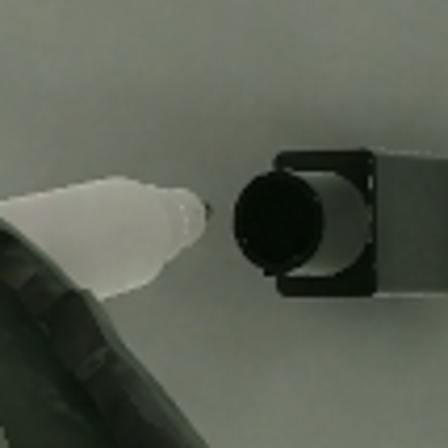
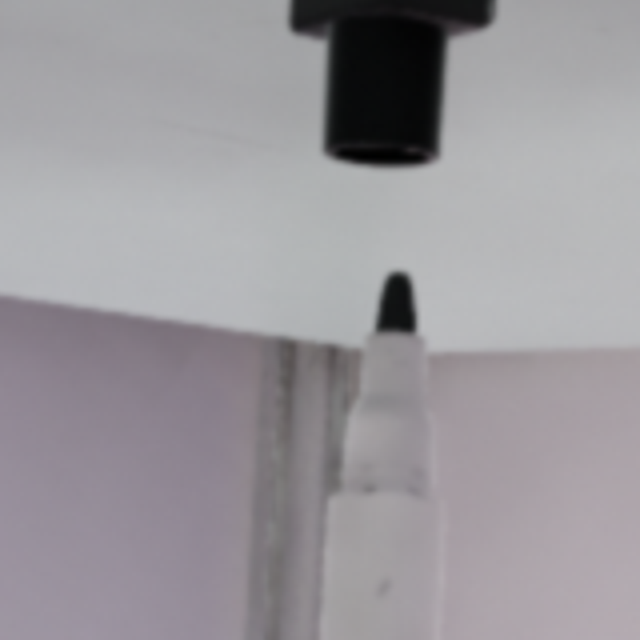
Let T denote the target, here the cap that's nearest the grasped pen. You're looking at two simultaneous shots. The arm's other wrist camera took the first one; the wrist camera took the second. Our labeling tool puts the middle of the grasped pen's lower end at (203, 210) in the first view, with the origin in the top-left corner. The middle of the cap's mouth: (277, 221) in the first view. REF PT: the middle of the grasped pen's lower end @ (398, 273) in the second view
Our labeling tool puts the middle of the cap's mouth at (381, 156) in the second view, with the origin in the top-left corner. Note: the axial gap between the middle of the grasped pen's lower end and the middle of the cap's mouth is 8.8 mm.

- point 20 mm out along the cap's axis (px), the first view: (173, 219)
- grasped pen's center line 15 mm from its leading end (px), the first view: (136, 229)
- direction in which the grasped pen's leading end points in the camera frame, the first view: [0.43, 0.01, 0.90]
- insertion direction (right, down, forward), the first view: [0.51, 0.12, 0.85]
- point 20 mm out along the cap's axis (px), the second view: (368, 412)
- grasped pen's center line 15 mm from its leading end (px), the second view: (389, 460)
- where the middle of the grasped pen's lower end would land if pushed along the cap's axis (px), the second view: (404, 163)
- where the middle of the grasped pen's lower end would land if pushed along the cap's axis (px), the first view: (247, 212)
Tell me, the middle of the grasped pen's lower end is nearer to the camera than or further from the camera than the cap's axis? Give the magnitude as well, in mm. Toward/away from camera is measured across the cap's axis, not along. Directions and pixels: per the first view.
3.0 mm further
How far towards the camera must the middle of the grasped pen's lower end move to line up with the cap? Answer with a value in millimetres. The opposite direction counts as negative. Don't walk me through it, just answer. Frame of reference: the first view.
3.0
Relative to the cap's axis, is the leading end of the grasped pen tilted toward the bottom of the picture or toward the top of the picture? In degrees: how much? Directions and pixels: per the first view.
6.4° up
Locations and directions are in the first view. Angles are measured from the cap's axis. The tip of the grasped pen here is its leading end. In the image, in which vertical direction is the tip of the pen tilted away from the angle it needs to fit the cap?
Up
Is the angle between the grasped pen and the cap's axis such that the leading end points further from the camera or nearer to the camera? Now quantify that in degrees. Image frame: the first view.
5.4° further
